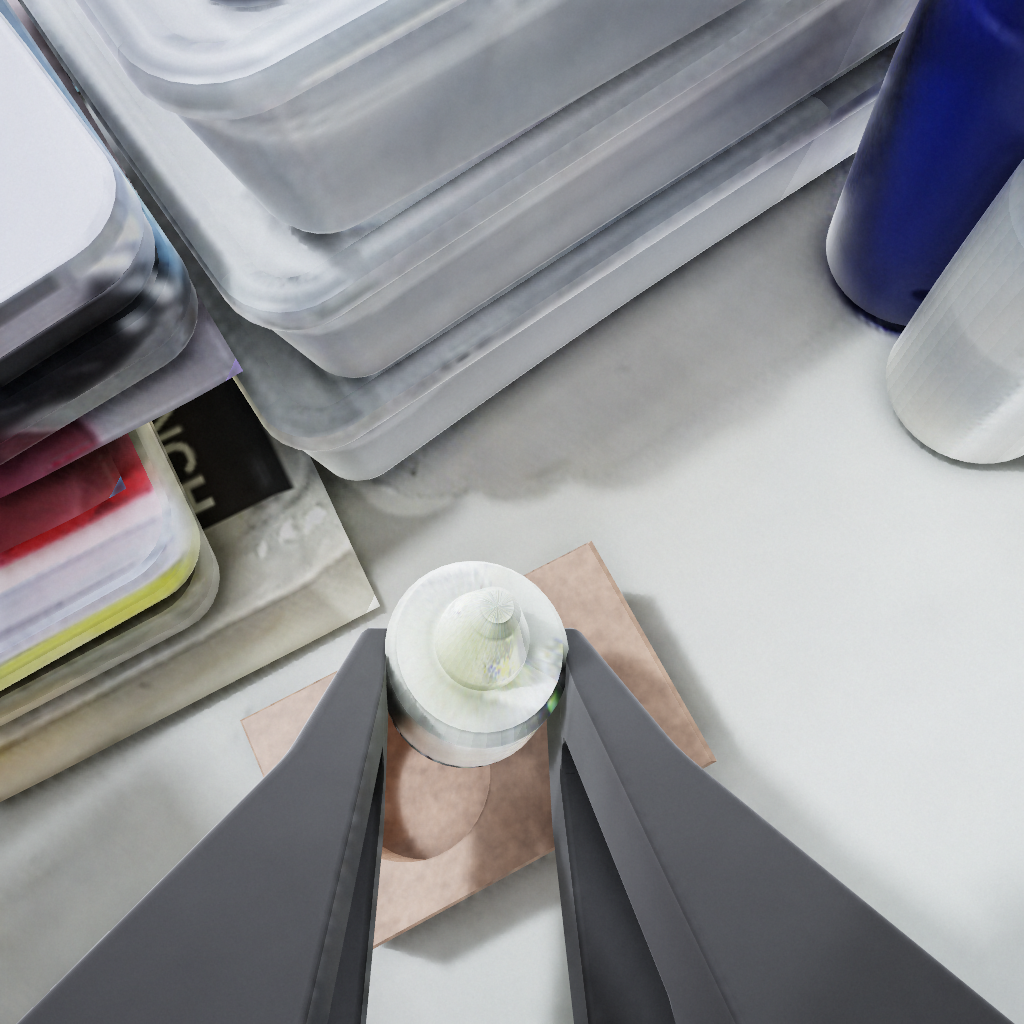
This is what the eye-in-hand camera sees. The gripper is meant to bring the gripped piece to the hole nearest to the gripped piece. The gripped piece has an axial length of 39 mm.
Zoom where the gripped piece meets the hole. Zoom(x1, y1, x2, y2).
zoom(190, 450, 670, 930)
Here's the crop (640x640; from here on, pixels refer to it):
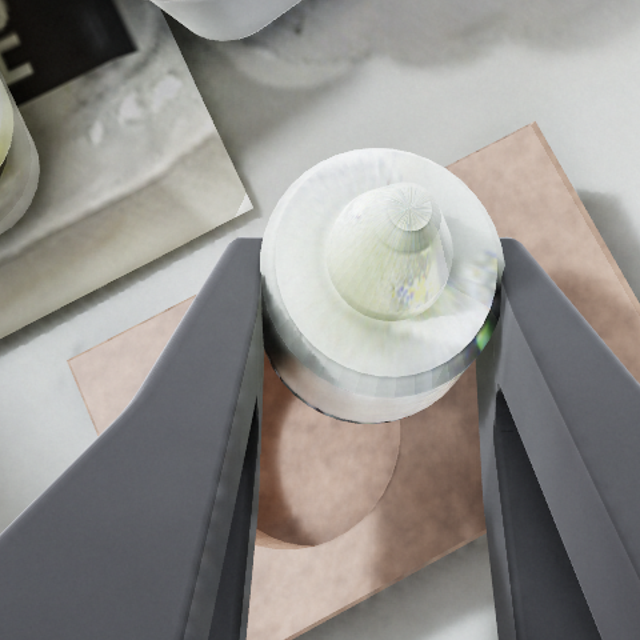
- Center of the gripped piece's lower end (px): (365, 314)
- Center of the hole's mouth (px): (286, 428)
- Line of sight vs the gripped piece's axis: 13°
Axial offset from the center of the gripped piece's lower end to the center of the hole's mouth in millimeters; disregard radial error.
Can't tell exactly when looking along the axis: about 16 to 33 mm. A look from the side would help.
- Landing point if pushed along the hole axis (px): (385, 347)
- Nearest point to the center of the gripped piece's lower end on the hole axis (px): (246, 410)
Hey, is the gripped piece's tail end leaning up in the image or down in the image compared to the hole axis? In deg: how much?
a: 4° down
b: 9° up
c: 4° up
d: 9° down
c
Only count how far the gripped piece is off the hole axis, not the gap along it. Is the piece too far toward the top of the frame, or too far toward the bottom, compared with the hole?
Too far toward the top
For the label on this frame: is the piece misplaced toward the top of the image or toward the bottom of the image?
Top
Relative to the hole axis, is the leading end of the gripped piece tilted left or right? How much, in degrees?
9° left
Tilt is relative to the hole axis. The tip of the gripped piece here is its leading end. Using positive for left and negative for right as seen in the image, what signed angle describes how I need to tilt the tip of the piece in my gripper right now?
-9°
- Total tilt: 10°
